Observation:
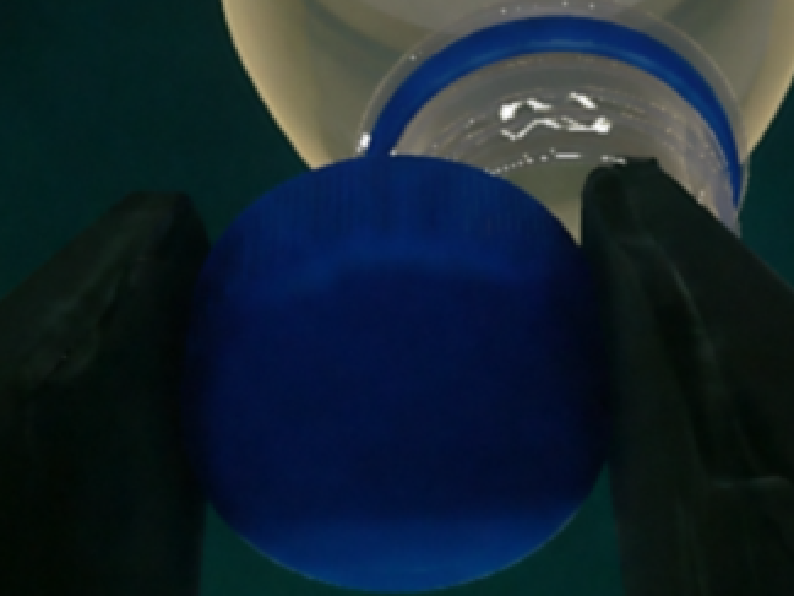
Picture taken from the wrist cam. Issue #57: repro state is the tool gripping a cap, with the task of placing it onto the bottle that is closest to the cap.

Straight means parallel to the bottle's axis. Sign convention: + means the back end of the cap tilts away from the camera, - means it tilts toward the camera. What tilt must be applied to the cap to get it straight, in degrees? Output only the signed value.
+3

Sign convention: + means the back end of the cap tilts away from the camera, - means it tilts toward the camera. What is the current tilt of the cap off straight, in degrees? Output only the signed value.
-3

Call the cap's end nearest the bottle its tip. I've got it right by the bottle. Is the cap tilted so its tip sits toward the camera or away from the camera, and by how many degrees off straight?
Tip away from the camera, 3°

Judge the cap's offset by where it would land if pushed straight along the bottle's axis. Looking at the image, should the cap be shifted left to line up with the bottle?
No

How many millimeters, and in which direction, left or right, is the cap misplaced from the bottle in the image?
12.8 mm, left

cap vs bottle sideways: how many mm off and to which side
12.8 mm, left
